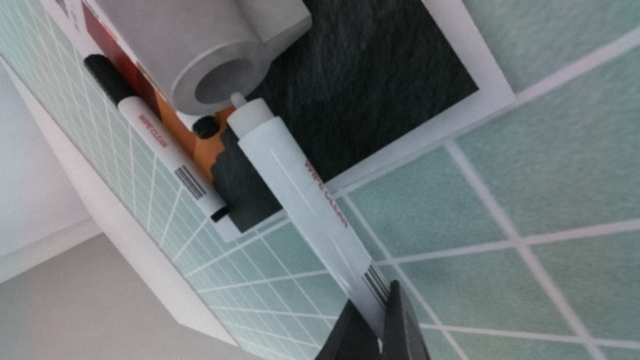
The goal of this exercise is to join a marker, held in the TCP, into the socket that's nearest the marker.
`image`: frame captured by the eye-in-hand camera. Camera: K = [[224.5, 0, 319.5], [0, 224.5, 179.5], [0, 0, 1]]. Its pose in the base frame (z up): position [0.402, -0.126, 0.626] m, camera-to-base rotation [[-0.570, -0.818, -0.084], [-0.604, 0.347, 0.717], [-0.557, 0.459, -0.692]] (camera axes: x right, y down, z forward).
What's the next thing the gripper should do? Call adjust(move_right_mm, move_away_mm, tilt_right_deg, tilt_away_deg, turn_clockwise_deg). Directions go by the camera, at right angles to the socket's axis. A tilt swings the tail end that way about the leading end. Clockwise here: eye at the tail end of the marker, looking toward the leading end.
adjust(0.0, -3.4, 1, -7, 0)
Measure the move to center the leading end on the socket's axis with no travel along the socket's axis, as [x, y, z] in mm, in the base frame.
[0.0, -2.7, 2.1]
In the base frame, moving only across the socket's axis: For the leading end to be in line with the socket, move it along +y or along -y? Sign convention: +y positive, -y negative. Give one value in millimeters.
-2.7
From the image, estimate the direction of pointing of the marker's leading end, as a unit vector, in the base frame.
[0.99, -0.10, 0.06]
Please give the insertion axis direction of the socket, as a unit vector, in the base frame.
[1.00, 0.00, 0.00]
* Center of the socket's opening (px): [226, 83]
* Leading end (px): [233, 93]
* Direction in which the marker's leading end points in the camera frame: [-0.54, -0.82, -0.20]
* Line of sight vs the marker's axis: 73°
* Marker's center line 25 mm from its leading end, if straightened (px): [280, 160]
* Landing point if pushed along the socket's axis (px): [229, 87]
